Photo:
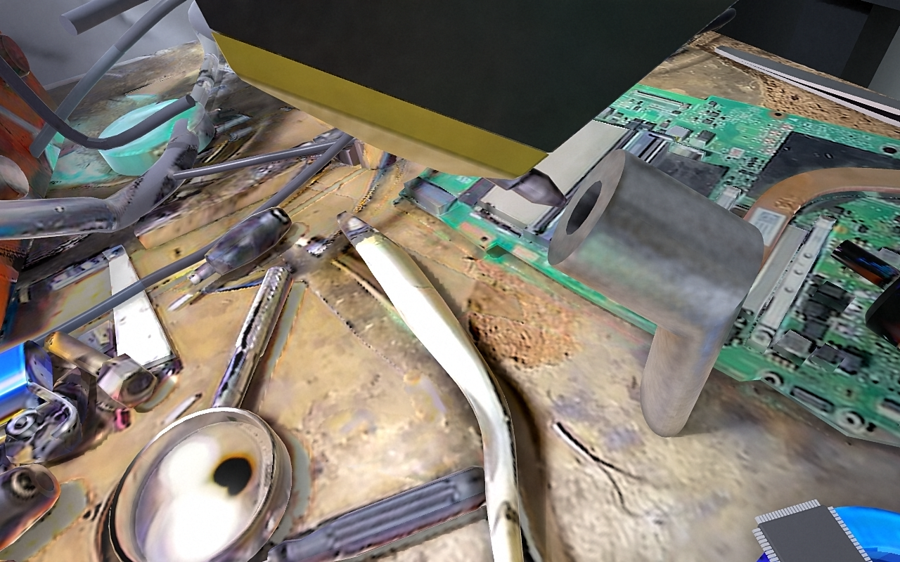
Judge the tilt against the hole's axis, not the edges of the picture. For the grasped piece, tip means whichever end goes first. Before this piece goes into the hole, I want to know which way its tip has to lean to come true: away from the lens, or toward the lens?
Toward the lens
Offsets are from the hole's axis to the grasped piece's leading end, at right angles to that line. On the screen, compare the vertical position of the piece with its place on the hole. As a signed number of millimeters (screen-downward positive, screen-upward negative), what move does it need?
-1.0 mm
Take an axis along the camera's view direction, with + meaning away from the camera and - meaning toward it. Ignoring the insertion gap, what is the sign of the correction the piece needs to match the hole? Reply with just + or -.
+
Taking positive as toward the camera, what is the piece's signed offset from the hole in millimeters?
+1.3 mm
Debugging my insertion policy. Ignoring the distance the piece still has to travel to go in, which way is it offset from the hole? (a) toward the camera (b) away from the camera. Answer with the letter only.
a
